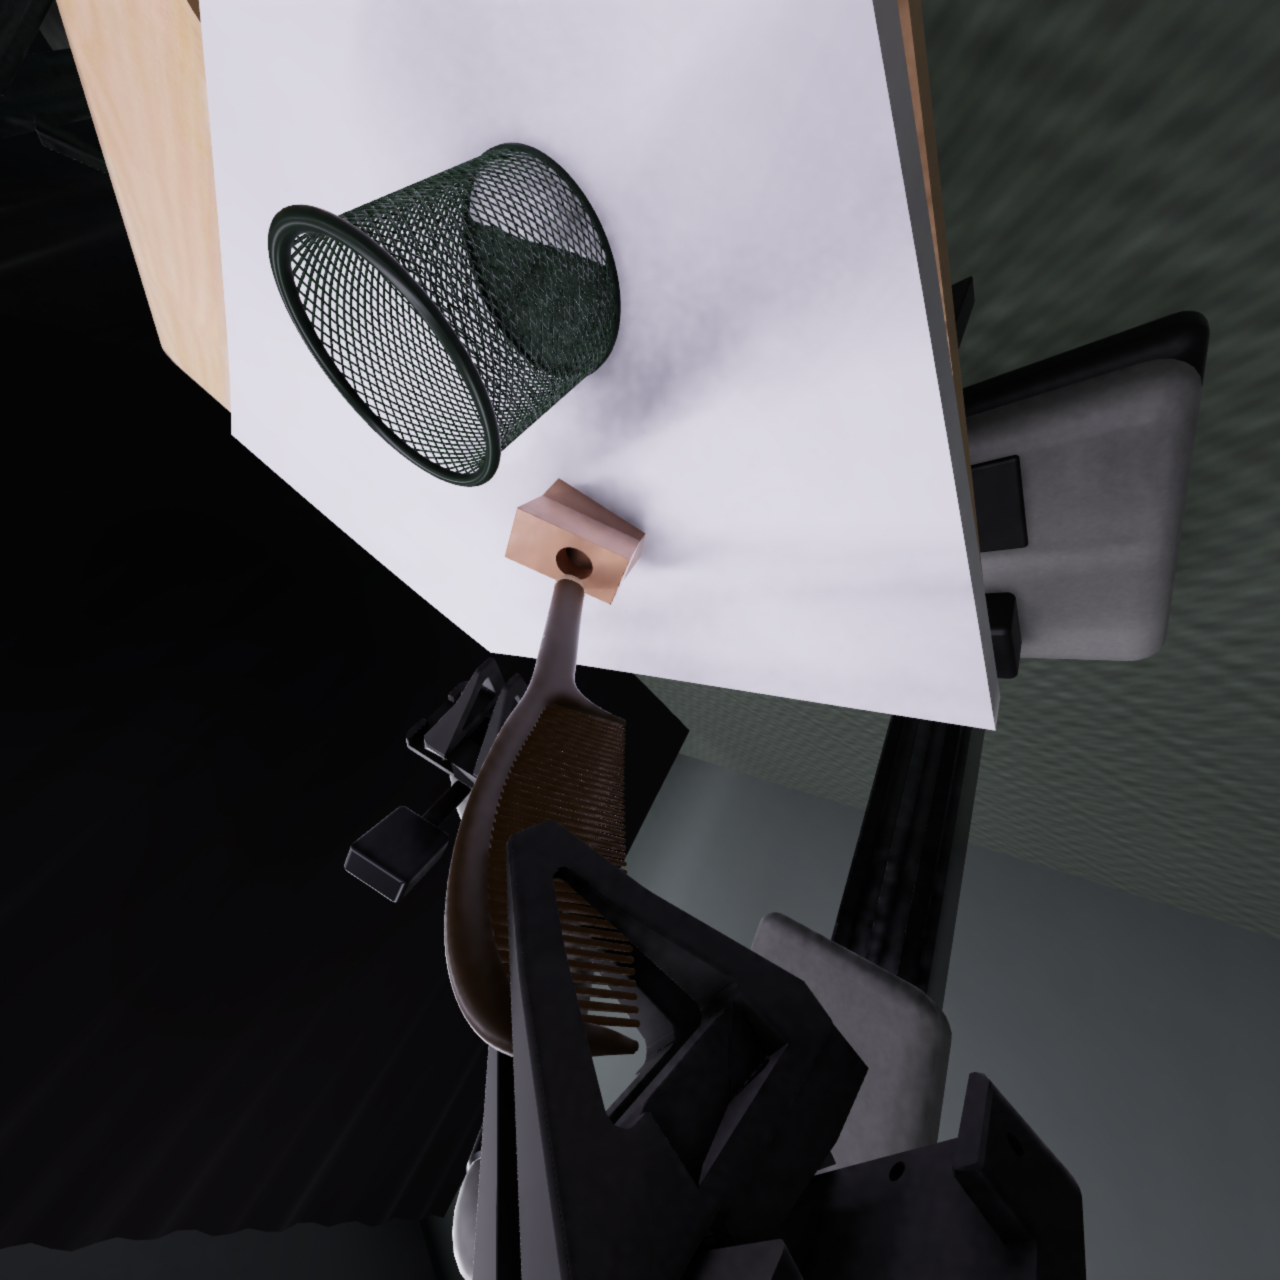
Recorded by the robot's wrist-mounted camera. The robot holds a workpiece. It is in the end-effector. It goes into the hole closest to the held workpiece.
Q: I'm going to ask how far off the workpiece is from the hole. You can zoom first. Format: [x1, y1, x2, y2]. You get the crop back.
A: [480, 490, 630, 640]
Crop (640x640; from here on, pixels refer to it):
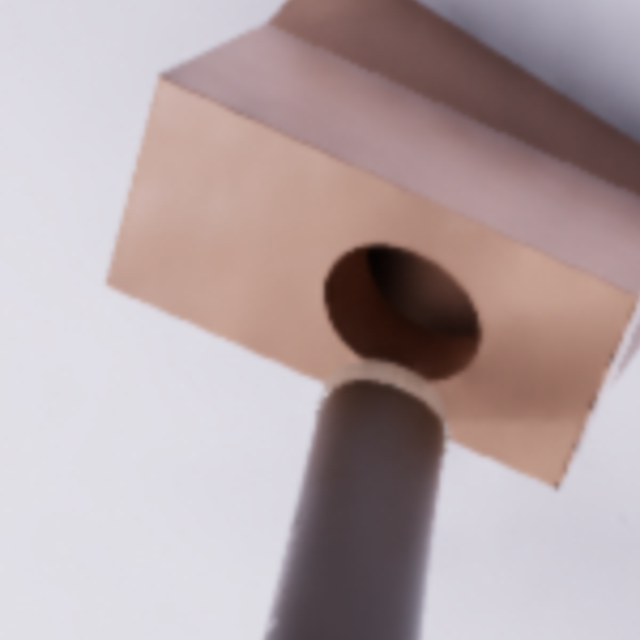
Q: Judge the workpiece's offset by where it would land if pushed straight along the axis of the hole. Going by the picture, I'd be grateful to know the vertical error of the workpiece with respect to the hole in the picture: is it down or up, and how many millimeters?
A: Down, 9.4 mm
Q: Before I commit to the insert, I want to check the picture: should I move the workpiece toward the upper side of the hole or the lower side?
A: Move it toward the upper side in the picture.
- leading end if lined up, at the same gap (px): (379, 339)
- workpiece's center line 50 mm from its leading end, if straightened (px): (270, 542)
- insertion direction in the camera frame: [0.14, -0.47, 0.87]
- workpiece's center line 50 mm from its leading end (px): (355, 573)
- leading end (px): (387, 400)
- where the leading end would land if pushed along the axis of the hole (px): (409, 373)
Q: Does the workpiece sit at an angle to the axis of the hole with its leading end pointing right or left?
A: left
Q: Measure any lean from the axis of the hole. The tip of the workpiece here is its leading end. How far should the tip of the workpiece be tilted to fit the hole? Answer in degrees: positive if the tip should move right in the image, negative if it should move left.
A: +12°
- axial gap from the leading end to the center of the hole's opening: 11.8 mm
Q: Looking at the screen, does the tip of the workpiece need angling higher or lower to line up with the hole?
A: Lower
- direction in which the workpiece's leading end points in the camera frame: [-0.06, -0.55, 0.84]
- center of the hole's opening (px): (402, 314)
